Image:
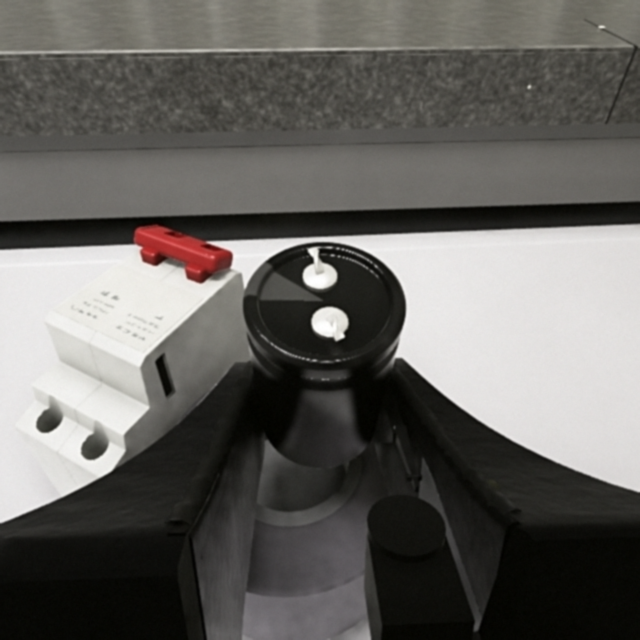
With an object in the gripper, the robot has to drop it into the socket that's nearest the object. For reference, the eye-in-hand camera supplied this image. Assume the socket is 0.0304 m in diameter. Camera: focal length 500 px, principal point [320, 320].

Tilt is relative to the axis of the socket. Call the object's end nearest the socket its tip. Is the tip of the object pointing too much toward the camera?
No
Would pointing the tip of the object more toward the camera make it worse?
No
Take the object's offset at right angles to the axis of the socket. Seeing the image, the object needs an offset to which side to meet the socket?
The left
